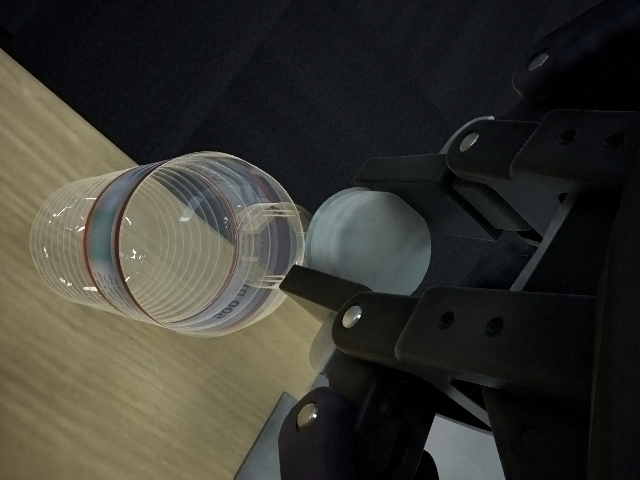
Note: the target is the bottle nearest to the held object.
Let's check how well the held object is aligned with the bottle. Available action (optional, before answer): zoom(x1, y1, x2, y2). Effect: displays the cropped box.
zoom(190, 100, 450, 360)
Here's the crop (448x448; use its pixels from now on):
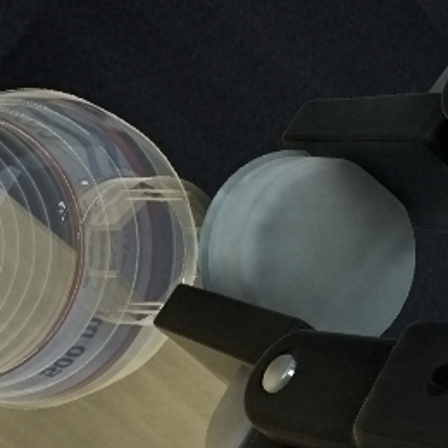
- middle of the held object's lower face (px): (291, 252)
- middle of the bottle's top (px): (168, 251)
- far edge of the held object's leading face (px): (379, 255)
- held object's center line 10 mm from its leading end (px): (325, 258)
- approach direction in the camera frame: [-0.58, -0.01, 0.81]
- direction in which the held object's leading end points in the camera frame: [-0.40, -0.06, 0.91]
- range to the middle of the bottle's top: 19.0 cm
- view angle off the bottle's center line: 33 deg
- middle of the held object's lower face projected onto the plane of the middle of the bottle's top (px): (165, 250)
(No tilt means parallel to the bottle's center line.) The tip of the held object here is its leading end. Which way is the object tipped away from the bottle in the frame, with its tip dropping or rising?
rising
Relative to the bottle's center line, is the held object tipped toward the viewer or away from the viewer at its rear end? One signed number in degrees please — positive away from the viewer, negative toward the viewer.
-12
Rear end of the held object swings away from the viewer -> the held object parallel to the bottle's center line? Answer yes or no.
yes
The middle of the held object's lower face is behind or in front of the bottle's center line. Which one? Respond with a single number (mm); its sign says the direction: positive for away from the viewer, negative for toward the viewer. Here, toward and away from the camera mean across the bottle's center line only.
-0.5
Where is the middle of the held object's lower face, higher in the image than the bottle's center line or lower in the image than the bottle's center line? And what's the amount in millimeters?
higher, 0.3 mm
